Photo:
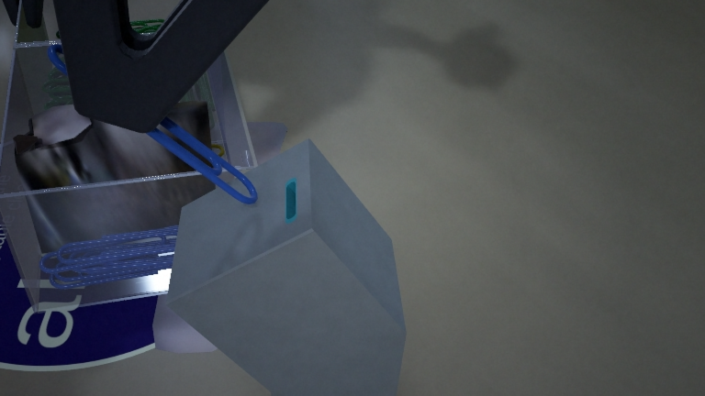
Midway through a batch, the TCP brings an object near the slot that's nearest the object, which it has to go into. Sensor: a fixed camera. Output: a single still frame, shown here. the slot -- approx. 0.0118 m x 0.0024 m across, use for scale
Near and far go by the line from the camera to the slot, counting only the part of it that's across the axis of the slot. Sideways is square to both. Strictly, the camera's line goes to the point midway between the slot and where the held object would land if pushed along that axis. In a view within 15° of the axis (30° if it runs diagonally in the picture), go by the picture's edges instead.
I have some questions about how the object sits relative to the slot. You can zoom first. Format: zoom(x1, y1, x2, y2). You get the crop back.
zoom(110, 80, 340, 310)
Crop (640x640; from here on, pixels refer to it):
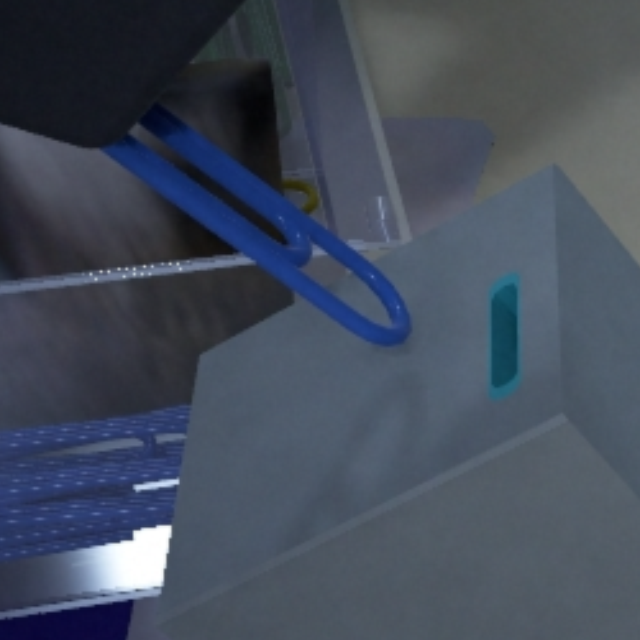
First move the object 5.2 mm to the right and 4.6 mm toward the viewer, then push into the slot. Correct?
Not yet. Tilt the object's rear end 10° to the right and 12° toward the viewer, pivoting on its leading end. Twist it 9° clockwise, as seen from its rear end. Then make that move, and slide it straight in.
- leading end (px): [409, 331]
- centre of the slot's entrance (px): [504, 334]
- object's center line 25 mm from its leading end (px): [142, 135]
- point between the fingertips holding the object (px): [18, 97]
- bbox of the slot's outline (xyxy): [491, 284, 517, 386]
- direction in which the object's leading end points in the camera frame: [0.72, 0.57, 0.40]
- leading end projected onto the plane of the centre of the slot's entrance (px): [432, 356]
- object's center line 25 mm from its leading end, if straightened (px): [198, 106]
